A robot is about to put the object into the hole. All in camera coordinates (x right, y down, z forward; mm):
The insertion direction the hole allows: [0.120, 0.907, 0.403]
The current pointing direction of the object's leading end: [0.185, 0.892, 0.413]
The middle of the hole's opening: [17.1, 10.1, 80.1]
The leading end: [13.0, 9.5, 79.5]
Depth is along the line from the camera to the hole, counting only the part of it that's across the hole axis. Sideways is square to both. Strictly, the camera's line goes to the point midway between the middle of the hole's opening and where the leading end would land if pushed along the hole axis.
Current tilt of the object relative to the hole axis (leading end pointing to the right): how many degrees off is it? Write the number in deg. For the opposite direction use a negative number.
4
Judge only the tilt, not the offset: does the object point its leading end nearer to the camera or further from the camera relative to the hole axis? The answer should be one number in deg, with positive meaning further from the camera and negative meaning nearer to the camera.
1
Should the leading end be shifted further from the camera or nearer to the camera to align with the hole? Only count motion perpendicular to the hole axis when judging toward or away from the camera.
further
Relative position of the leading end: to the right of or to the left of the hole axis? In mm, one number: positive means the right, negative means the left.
-3.9
